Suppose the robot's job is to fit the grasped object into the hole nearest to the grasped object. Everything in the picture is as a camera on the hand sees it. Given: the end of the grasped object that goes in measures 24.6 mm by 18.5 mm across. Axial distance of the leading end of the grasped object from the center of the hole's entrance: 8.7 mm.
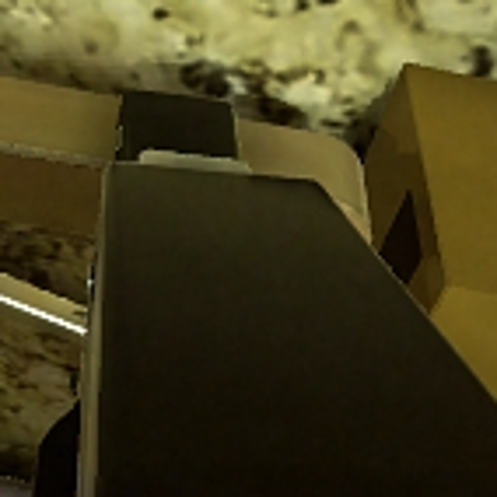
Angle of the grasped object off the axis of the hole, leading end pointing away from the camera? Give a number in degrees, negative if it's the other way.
2
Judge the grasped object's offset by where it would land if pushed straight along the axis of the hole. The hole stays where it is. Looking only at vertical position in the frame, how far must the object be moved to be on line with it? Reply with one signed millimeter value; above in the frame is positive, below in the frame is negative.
-8 mm
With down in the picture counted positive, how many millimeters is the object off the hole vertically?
-8 mm
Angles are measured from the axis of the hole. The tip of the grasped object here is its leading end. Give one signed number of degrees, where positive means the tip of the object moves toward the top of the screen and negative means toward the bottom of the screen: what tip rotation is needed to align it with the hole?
-2
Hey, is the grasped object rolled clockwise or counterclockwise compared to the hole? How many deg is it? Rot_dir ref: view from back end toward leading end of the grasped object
Clockwise, 3°
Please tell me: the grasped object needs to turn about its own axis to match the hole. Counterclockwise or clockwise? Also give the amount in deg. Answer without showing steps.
Counterclockwise, 3°
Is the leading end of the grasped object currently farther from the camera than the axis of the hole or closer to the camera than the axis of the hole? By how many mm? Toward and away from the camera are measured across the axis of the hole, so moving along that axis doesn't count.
Can't tell exactly from this view: probably between 9 mm closer and 2 mm farther. I'd look again from closer, or from another side.
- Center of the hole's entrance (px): (394,261)
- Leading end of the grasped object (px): (363,216)
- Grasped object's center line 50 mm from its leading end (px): (121,173)
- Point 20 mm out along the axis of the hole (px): (299,241)
